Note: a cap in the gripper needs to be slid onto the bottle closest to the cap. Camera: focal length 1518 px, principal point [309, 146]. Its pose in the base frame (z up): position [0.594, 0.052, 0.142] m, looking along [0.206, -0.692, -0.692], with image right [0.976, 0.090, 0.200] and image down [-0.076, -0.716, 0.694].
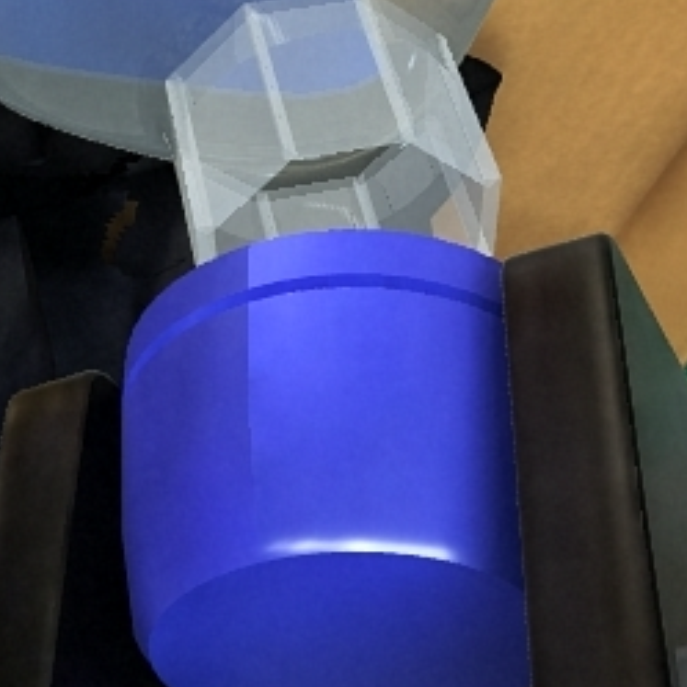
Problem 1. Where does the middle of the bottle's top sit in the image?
[350, 244]
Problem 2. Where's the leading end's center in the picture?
[347, 364]
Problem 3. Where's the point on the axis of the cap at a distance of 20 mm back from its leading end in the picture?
[352, 630]
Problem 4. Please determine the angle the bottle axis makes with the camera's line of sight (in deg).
50.2°
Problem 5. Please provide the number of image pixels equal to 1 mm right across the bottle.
12.6
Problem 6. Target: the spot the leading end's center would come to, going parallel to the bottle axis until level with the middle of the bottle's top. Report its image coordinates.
[308, 219]
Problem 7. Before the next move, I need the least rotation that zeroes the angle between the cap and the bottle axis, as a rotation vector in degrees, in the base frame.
[-2, 12, 0]
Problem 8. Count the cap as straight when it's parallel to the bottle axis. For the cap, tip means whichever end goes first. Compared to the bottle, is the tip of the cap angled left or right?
Right.
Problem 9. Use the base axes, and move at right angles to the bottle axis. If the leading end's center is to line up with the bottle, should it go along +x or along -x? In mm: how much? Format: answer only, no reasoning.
+x, 3.7 mm
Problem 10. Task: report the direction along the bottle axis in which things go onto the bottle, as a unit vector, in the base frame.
[0.00, 0.00, -1.00]
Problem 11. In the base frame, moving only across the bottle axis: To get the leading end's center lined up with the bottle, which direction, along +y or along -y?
-y
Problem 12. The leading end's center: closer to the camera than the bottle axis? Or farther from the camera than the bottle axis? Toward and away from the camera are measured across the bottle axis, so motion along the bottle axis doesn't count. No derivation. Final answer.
Closer
